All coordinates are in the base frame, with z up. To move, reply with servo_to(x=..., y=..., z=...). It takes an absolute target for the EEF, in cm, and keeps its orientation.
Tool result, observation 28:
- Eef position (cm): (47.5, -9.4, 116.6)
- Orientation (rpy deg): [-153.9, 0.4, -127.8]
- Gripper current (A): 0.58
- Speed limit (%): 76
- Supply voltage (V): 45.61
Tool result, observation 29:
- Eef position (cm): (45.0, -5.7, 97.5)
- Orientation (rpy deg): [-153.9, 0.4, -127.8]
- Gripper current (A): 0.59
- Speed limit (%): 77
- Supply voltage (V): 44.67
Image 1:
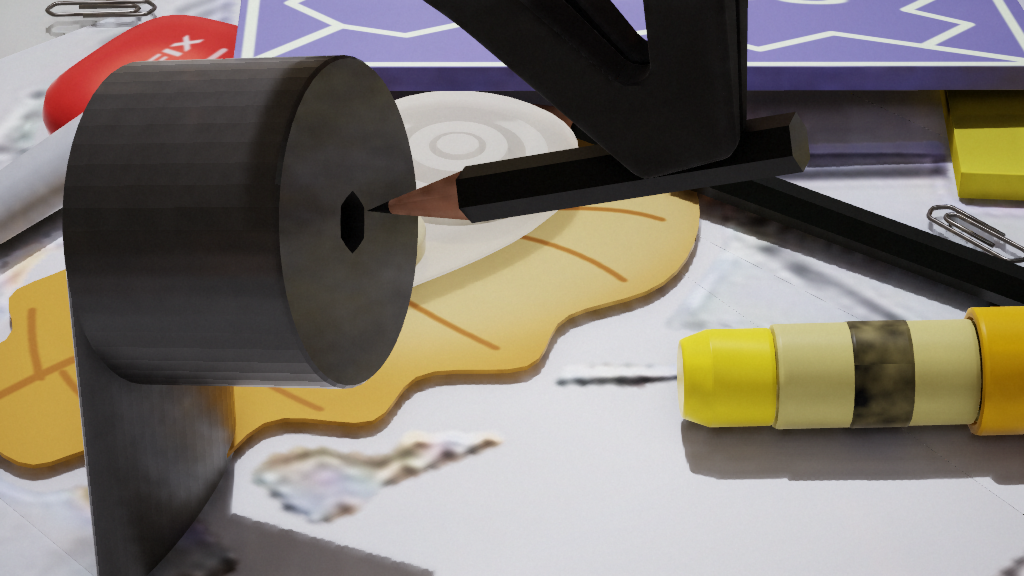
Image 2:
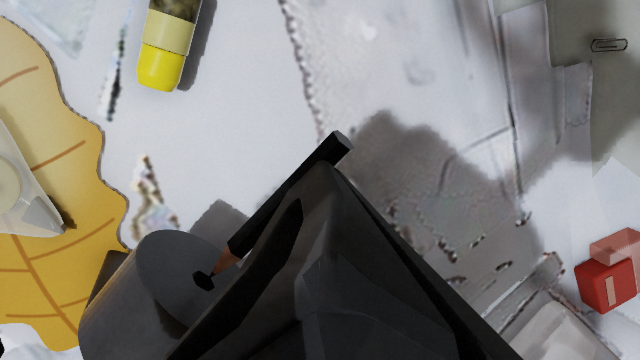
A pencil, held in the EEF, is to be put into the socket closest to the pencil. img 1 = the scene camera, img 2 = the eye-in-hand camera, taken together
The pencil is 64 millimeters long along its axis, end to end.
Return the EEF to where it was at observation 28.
servo_to(x=47.5, y=-9.4, z=116.6)
